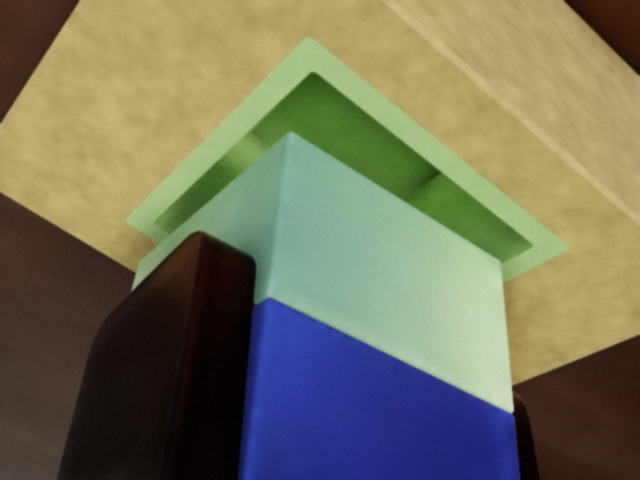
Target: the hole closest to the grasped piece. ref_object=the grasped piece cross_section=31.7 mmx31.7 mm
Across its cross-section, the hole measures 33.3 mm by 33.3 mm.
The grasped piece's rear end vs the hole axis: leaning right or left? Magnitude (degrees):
Right, 7°
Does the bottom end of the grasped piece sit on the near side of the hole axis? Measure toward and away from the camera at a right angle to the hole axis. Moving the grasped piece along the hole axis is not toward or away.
No
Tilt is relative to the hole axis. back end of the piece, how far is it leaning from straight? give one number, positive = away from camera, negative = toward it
+4°
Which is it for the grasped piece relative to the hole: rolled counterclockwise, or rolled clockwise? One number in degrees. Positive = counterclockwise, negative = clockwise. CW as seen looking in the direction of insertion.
-1
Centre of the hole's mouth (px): [334, 233]
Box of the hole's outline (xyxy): [152, 70, 535, 346]
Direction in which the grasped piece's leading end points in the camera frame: [0.07, -0.80, 0.60]
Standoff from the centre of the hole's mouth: 2 mm
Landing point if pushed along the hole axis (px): [318, 246]
